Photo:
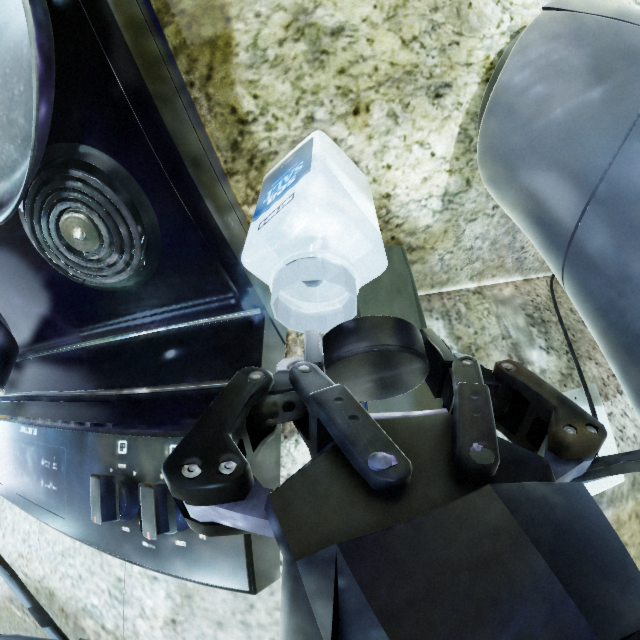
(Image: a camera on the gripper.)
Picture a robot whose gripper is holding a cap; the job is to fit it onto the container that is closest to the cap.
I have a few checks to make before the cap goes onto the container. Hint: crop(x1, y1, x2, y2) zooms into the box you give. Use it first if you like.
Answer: crop(210, 180, 520, 490)
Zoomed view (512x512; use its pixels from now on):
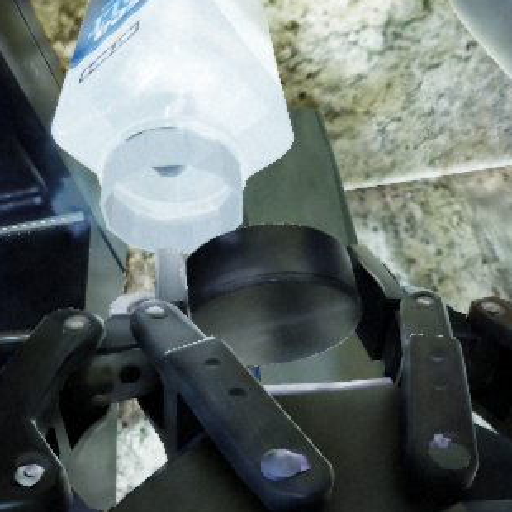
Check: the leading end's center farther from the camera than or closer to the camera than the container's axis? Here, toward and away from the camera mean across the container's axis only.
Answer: farther
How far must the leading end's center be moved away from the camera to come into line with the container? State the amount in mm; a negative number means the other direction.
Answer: -3.8
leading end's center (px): [265, 276]
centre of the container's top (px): [172, 213]
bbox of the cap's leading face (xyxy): [179, 222, 349, 318]
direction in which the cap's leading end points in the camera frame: [-0.01, -0.79, 0.61]
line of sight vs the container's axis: 49.7°
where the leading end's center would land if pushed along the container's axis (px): [258, 215]
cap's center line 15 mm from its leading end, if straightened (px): [270, 318]
